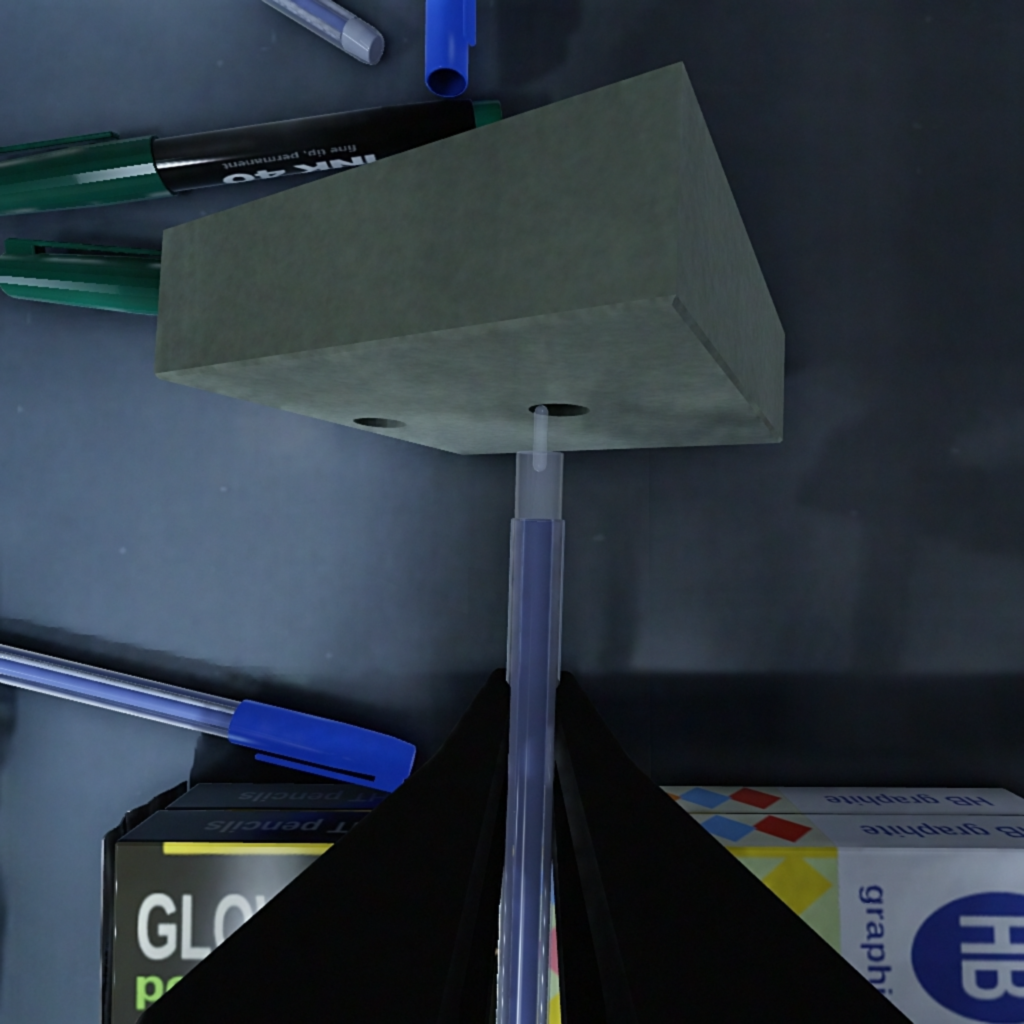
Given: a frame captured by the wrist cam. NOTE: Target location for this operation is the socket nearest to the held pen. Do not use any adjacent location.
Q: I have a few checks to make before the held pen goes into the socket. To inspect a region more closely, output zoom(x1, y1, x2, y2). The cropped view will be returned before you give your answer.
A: zoom(400, 370, 630, 600)
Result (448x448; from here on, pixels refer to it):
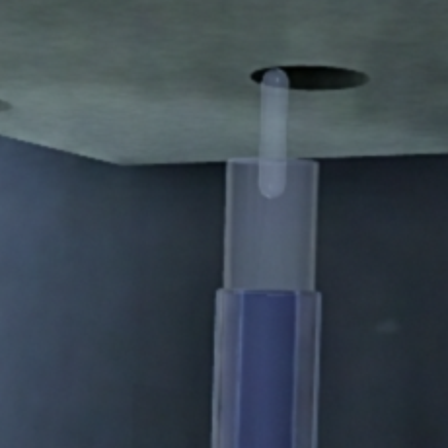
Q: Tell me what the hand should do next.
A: Tilt the held pen's back end 3 degrees toward the camera, pivoting on its leading end. Move the held pen 0.29 cm right and 0.44 cm away from the camera. Then slide it straight in.
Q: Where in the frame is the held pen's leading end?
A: (275, 68)
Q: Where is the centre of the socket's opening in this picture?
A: (309, 78)
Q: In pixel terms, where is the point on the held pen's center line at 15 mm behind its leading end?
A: (270, 249)
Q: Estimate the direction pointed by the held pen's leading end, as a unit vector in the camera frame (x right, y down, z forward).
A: [0.03, -1.00, -0.01]
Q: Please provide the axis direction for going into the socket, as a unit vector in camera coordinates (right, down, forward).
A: [0.04, -1.00, 0.05]
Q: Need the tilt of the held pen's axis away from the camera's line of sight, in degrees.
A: 81
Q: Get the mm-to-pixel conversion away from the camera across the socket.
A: 2.4
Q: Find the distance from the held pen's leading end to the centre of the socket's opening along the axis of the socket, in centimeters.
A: 0.02
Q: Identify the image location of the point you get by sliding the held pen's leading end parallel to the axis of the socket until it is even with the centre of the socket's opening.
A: (275, 66)
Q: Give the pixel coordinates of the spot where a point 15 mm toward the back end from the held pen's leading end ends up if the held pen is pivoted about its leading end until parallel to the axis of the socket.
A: (269, 248)
